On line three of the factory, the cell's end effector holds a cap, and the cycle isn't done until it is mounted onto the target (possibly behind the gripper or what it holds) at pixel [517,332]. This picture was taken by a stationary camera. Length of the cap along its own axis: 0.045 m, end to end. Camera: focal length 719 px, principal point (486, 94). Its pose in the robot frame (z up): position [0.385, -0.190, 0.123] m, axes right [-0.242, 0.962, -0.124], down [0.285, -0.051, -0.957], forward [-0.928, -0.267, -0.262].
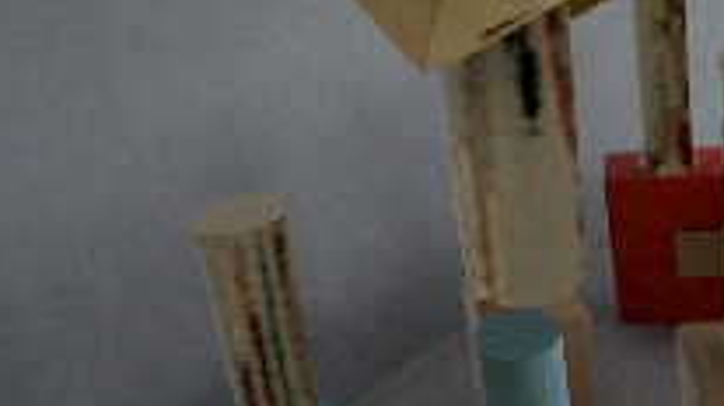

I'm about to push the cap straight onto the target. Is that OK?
Not yet. Shift the cap 1.8 mm left. Then slide it straight on.
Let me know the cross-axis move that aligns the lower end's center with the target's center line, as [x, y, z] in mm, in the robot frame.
[0.2, -1.8, 0.0]
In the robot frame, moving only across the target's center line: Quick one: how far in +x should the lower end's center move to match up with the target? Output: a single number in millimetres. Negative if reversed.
0.2
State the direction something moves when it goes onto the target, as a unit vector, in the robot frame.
[0.00, 0.00, -1.00]
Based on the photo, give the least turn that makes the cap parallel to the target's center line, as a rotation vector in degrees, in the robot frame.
[1, -1, 0]
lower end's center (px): (526, 273)
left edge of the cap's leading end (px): (466, 280)
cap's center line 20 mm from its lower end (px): (506, 90)
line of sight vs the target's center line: 56.4°
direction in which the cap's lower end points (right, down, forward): [0.11, 0.95, 0.28]
